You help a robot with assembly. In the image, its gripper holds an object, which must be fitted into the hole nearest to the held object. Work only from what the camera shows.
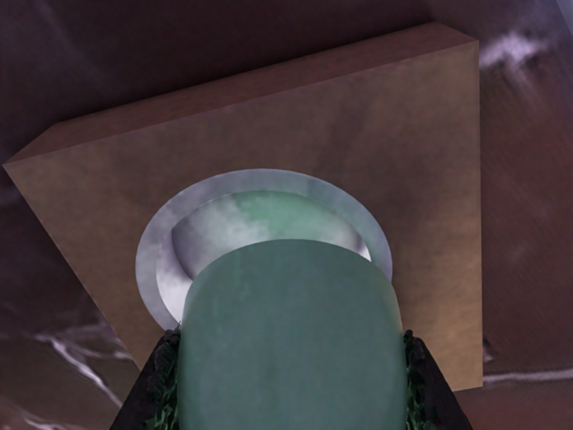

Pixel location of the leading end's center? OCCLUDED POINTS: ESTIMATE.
(290, 317)
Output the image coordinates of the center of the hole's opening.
(265, 283)
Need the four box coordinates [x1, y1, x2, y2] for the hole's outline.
[156, 189, 371, 355]
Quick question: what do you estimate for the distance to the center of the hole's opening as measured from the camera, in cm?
13.1 cm
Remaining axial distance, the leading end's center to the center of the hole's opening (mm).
11 mm
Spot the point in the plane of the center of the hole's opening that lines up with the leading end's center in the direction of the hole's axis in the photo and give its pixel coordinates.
(289, 291)
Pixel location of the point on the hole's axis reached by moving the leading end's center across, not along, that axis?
(264, 309)
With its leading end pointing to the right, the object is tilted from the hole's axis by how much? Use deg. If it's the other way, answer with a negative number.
1
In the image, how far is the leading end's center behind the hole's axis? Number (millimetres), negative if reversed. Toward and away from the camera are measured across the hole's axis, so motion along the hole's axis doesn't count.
3
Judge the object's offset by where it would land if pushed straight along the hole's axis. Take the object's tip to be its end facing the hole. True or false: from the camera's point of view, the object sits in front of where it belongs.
False
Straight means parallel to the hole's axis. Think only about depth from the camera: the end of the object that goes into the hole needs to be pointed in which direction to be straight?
Away from the camera
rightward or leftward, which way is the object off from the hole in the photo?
rightward
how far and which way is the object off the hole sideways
8 mm right
